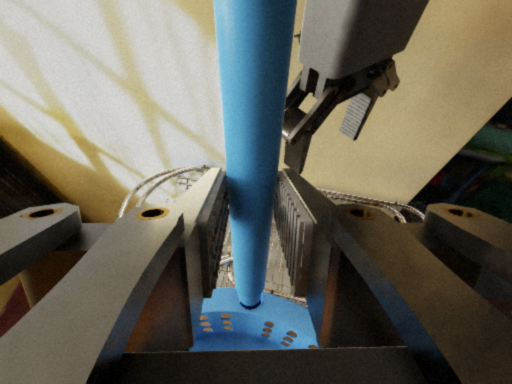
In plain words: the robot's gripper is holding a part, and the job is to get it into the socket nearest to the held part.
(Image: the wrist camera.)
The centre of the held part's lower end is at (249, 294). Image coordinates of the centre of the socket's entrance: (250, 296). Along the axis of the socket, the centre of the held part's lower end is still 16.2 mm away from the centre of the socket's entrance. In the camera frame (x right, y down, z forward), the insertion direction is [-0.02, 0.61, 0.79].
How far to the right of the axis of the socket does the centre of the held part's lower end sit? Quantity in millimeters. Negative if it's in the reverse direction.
-0.8

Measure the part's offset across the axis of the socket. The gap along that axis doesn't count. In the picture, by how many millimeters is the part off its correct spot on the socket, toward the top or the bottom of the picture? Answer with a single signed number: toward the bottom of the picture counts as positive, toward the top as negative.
+2.7 mm

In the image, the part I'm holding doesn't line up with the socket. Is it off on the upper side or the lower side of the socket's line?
lower

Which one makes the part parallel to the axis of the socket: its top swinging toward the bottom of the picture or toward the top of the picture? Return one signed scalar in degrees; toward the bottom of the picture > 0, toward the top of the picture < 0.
+9

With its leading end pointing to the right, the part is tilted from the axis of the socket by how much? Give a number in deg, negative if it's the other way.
0

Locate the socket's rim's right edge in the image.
(262, 296)

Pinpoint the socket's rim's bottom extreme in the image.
(250, 309)

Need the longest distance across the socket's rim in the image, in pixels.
25 px

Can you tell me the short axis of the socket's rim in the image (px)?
24 px

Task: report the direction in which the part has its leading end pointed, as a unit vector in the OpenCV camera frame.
[-0.03, 0.73, 0.68]

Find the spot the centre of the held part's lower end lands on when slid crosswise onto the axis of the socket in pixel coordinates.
(250, 290)

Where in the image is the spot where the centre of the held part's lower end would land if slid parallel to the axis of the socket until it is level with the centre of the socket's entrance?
(249, 300)

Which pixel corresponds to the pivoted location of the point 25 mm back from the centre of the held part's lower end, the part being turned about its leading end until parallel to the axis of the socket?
(249, 284)
